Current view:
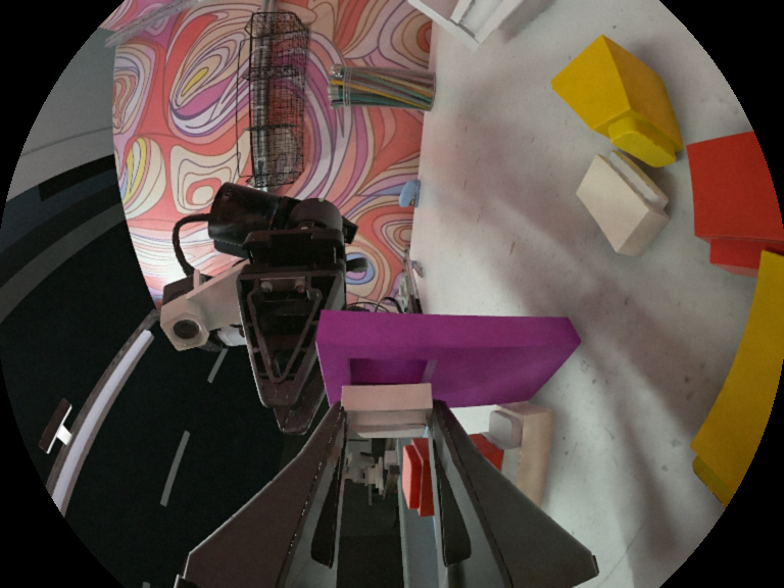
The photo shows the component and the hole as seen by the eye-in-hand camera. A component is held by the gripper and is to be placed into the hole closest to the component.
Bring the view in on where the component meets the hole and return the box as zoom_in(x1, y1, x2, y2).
zoom_in(310, 320, 500, 510)
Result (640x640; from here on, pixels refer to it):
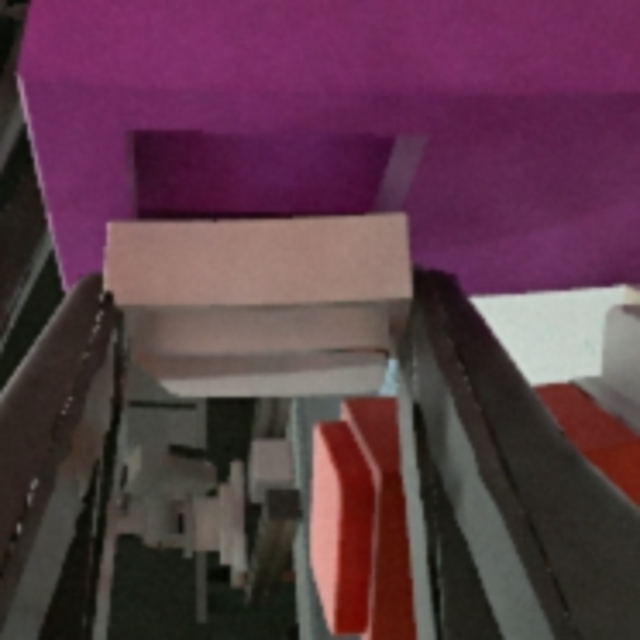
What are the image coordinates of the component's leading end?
(267,263)
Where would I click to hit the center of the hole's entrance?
(266,208)
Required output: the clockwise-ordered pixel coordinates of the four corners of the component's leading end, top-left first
(107,220), (406,211), (393,292), (160,299)
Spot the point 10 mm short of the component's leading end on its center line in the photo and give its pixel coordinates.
(267,342)
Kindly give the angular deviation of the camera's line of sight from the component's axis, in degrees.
72
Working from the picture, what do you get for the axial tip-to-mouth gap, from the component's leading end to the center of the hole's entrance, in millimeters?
6.2
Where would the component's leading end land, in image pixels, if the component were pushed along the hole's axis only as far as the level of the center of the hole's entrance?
(265,219)
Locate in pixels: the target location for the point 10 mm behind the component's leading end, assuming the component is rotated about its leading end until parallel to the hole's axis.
(269,339)
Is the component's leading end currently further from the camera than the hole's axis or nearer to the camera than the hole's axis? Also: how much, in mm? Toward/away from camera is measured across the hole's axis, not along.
2.9 mm further
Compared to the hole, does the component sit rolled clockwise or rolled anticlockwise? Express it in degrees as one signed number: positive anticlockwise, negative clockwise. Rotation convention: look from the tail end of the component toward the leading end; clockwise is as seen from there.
10
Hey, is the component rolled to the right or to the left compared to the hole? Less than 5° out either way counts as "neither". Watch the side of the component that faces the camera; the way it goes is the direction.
Left
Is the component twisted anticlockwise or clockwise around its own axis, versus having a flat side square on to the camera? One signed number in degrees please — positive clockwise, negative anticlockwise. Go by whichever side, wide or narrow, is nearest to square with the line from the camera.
-4
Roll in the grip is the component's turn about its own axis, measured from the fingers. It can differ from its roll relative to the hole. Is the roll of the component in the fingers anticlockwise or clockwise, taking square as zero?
Anticlockwise
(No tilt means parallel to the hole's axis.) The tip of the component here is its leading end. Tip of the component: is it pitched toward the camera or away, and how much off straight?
Toward, 8°
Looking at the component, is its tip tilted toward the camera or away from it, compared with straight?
toward
